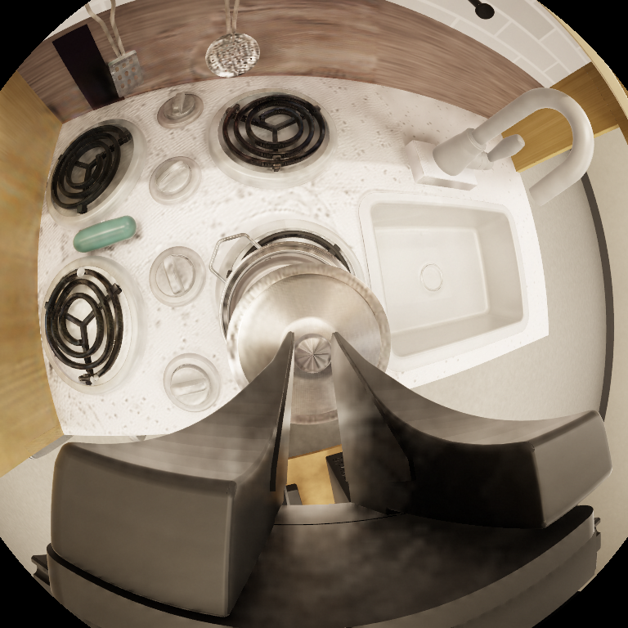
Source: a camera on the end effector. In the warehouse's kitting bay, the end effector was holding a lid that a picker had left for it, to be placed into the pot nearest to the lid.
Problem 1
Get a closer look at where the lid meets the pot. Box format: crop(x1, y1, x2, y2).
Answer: crop(170, 140, 460, 430)
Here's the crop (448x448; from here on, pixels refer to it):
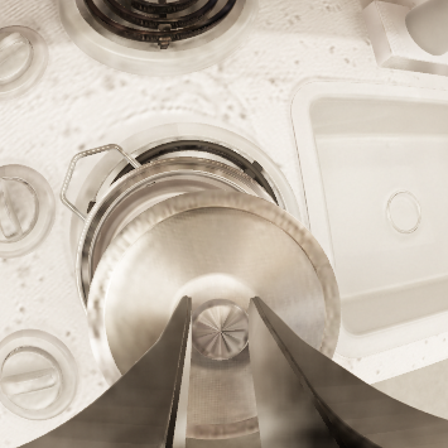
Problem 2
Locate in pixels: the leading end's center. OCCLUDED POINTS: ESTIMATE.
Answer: (216, 321)
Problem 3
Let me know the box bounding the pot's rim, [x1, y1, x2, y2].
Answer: [79, 162, 293, 375]
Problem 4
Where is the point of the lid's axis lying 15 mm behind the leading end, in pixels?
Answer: (219, 329)
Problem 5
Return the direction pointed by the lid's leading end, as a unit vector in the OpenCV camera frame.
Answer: [-0.08, -0.06, 0.99]
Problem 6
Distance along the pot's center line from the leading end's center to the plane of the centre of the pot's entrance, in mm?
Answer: Unclear when looking along the axis: probably 23 to 42 mm. A look from the side would settle it.
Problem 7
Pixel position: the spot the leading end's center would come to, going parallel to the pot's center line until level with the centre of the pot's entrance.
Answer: (201, 311)
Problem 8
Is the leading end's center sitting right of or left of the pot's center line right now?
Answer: Right
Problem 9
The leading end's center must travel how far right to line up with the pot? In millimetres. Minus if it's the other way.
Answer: -5.0
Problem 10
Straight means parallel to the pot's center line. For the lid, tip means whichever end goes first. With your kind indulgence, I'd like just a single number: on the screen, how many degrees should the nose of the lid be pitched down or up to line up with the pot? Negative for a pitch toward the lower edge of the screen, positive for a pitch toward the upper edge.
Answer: -4°
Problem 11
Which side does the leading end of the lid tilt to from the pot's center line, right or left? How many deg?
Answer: Right, 7 degrees
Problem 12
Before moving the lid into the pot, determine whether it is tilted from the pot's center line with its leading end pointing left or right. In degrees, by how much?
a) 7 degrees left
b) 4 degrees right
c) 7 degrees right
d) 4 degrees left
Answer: c
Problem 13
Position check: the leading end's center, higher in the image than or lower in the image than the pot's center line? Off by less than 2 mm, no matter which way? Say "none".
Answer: Lower
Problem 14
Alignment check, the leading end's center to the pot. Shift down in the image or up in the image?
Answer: Up
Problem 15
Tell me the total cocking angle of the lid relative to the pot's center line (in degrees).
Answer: 8 degrees
